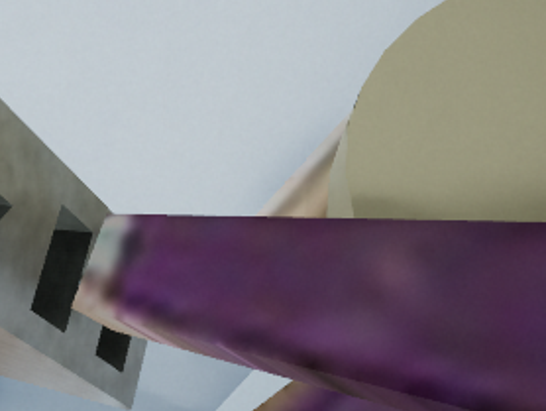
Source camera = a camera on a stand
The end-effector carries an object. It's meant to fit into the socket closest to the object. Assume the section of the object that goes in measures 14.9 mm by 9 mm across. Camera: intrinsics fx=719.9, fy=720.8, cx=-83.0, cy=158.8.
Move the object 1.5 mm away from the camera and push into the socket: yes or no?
No. That move goes the wrong way. Tilt the object's back end 13° away from the camera, pivoting on its leading end. Shift the object 1.5 mm toward the camera. Then guide it straight in.
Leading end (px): (107, 272)
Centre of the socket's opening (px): (63, 268)
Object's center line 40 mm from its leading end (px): (445, 322)
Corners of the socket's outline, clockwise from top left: (61, 203), (93, 232), (65, 333), (30, 309)
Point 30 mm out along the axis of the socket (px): (292, 299)
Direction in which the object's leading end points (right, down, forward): [-0.56, 0.01, 0.83]
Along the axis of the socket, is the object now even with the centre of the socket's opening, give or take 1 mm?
No
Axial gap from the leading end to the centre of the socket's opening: 6.0 mm
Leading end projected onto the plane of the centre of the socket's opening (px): (69, 267)
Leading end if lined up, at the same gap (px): (101, 274)
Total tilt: 13°
